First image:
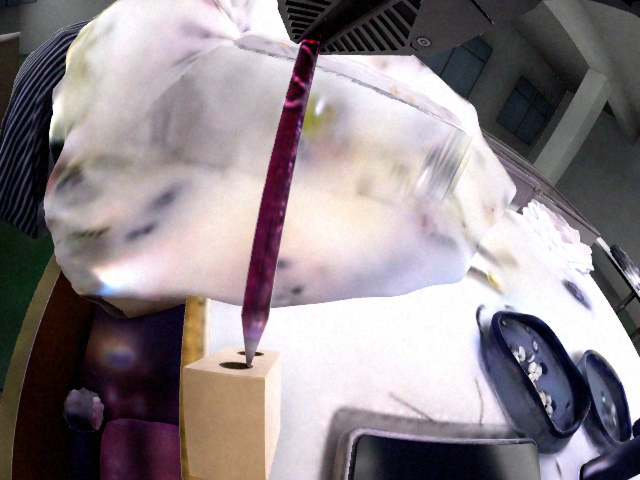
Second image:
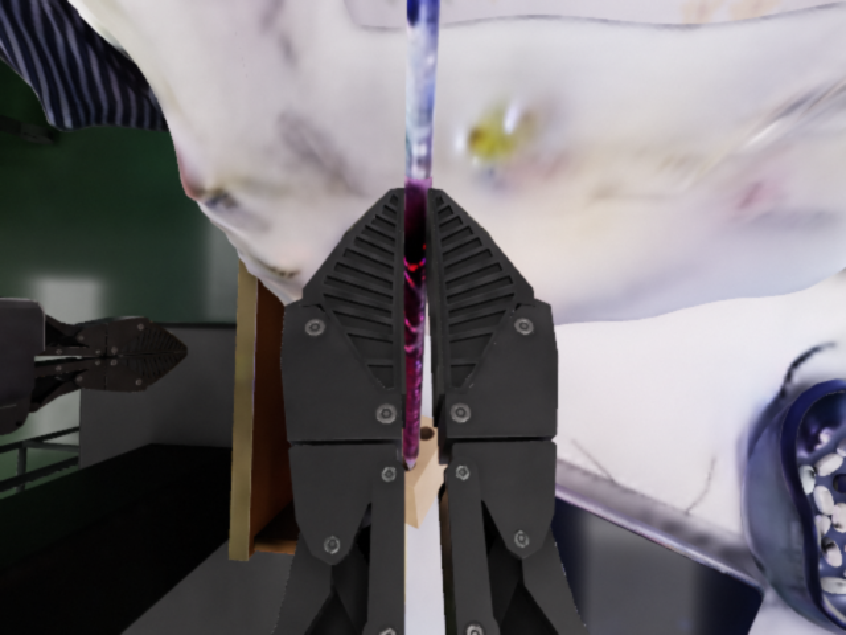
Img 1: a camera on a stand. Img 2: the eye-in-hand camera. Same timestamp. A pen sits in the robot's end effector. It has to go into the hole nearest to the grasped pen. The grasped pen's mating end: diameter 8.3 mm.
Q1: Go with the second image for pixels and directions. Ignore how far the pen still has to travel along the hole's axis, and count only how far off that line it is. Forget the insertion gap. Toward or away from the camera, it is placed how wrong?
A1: Too much toward the camera
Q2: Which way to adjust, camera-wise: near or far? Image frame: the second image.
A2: Far.
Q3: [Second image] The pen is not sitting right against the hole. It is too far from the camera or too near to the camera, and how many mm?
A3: Too near to the camera, by 5 mm.
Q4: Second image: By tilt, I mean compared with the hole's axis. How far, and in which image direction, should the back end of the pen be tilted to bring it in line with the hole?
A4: 5° to the left
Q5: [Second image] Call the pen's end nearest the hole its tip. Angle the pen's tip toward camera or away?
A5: toward
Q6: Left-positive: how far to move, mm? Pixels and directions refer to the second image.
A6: 2 mm
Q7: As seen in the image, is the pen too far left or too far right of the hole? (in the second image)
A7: Too far right
